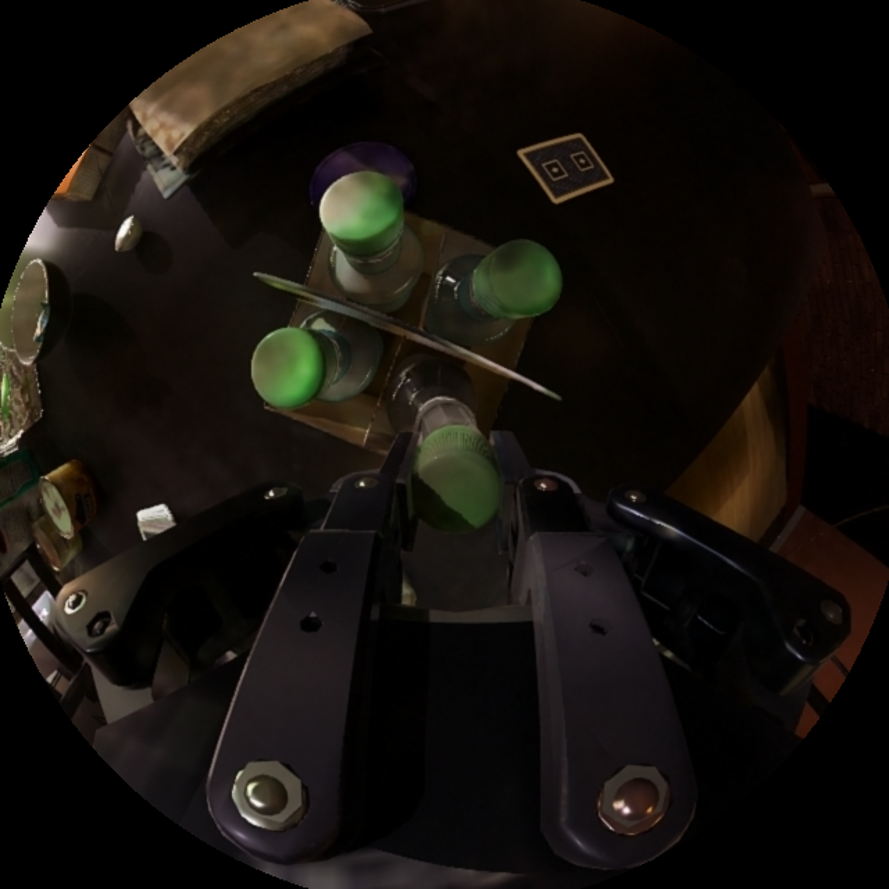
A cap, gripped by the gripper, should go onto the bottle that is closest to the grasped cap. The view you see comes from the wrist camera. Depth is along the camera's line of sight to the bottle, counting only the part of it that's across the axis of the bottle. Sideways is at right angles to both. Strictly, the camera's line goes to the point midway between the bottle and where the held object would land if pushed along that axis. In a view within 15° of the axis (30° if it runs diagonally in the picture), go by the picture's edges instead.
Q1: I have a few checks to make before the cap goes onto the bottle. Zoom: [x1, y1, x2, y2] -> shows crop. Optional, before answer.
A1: [380, 390, 520, 530]
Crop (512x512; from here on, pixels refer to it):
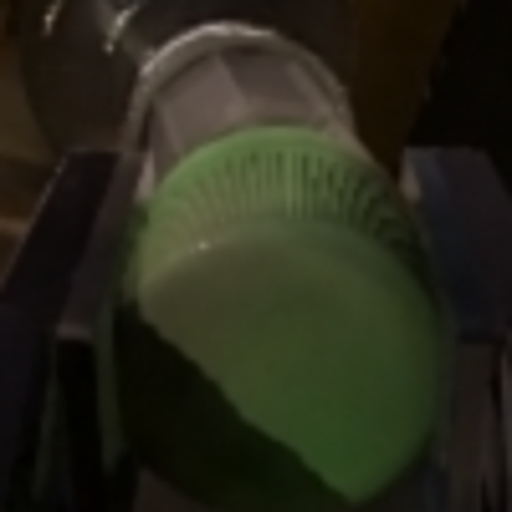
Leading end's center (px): x=279, y=261
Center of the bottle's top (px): x=272, y=205
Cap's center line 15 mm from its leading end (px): x=279, y=338
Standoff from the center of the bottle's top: 2.7 mm
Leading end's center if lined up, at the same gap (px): x=277, y=216
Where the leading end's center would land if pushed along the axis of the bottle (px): x=273, y=250
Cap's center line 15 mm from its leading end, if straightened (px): x=313, y=334
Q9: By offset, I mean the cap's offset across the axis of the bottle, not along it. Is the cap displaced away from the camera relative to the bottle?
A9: Yes
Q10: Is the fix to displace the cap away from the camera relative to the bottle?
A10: No
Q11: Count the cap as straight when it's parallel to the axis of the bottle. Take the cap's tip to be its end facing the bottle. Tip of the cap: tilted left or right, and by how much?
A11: Right by 9.4°
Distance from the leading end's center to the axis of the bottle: 4.3 mm
